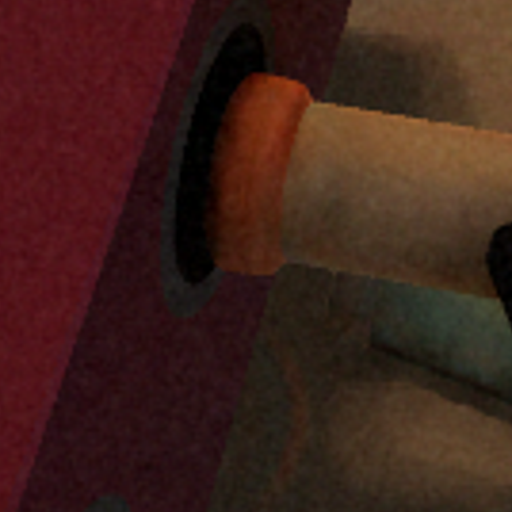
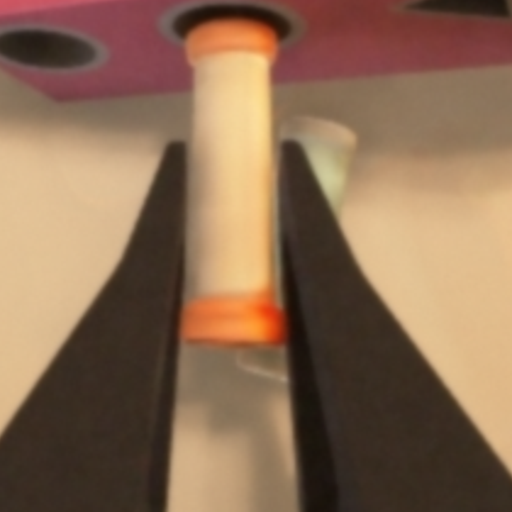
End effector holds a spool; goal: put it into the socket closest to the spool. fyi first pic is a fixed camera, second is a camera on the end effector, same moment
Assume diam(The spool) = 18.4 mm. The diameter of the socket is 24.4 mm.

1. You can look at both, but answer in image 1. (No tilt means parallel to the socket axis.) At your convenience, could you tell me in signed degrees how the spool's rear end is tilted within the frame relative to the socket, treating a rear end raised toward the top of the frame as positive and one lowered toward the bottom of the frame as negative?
+2°

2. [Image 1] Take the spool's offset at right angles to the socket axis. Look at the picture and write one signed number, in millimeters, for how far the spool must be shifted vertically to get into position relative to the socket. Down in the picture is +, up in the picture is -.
-1.3 mm

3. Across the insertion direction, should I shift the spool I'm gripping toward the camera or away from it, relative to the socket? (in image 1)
I should shift it toward the camera.
